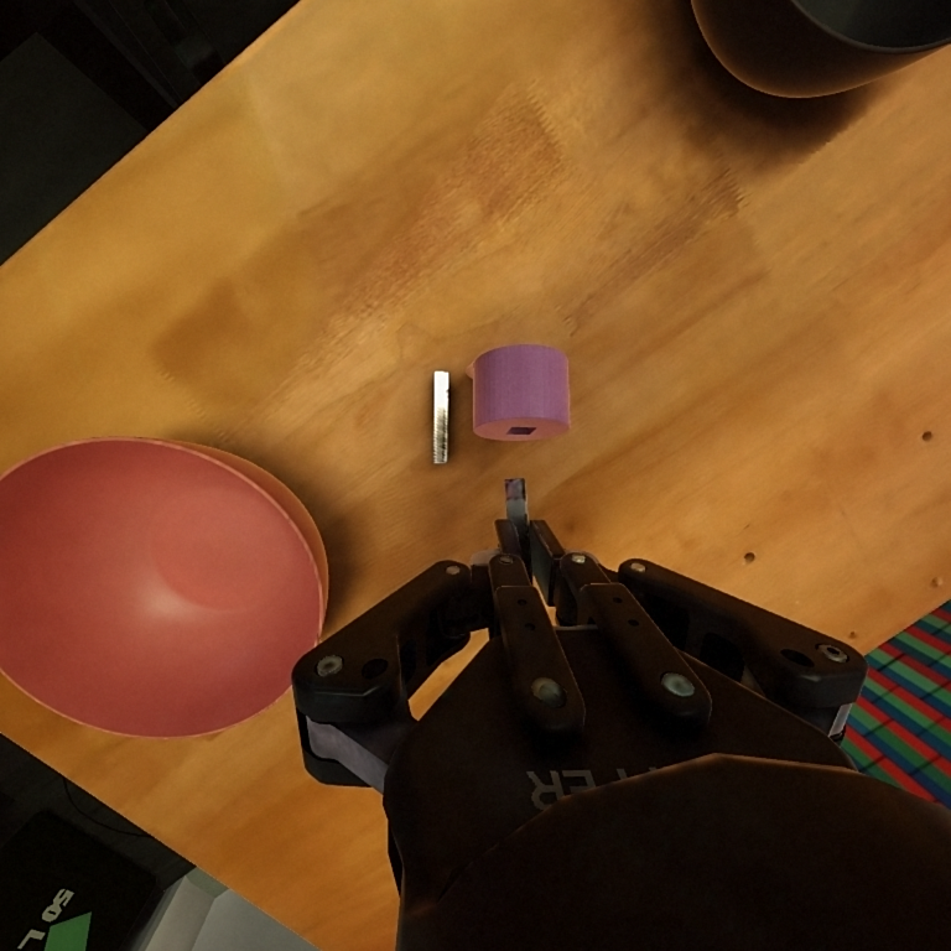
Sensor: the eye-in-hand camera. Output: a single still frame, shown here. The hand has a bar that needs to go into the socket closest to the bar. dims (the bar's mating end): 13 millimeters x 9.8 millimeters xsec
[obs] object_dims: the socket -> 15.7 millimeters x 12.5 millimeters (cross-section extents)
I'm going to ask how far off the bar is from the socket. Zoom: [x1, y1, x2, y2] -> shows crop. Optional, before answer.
[440, 400, 610, 570]
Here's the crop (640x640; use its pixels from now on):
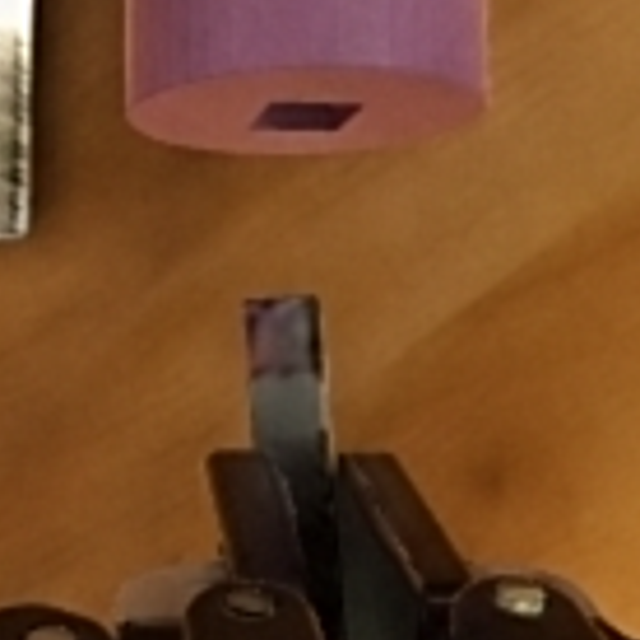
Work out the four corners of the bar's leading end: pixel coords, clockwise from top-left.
[243, 298], [318, 293], [323, 318], [253, 323]
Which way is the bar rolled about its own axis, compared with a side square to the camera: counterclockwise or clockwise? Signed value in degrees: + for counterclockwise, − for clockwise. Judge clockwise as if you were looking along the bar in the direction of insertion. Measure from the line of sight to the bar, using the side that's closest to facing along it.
4.1
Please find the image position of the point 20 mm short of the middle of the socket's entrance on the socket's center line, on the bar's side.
[307, 270]
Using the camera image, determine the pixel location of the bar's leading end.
[284, 308]
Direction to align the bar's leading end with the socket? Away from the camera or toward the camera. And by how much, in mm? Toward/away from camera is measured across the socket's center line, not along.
Unclear from this view: somewhere between 6 mm toward and 5 mm away. A closer look or another angle would help.
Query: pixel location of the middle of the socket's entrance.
[304, 117]
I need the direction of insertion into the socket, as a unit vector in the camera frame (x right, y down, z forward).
[0.00, -0.99, 0.11]
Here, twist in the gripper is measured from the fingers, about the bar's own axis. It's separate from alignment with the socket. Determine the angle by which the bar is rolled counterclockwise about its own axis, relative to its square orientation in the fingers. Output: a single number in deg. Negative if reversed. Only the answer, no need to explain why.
14.1
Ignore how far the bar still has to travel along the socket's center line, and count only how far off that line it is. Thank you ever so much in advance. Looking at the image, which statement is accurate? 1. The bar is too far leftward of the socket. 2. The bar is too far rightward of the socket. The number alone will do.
1
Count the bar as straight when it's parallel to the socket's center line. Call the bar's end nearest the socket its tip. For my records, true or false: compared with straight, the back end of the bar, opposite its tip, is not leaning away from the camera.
True
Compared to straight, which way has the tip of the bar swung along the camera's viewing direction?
Away from the camera
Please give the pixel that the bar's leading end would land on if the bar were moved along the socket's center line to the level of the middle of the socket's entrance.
[281, 122]
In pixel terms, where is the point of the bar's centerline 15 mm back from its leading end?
[290, 423]
